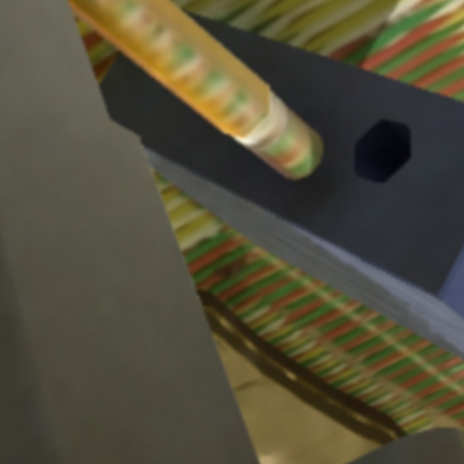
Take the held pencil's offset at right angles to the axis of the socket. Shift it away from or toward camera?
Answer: Toward
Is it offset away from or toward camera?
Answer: Away
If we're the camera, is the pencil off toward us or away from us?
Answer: away from us
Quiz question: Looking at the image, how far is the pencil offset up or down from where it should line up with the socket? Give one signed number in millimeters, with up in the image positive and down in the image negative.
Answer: -7.0 mm
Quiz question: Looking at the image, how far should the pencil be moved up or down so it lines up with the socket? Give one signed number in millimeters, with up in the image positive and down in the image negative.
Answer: +7.0 mm
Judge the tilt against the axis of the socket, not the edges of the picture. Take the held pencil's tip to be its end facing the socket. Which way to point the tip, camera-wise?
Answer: Toward the camera.
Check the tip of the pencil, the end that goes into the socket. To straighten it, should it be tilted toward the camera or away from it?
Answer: Toward the camera
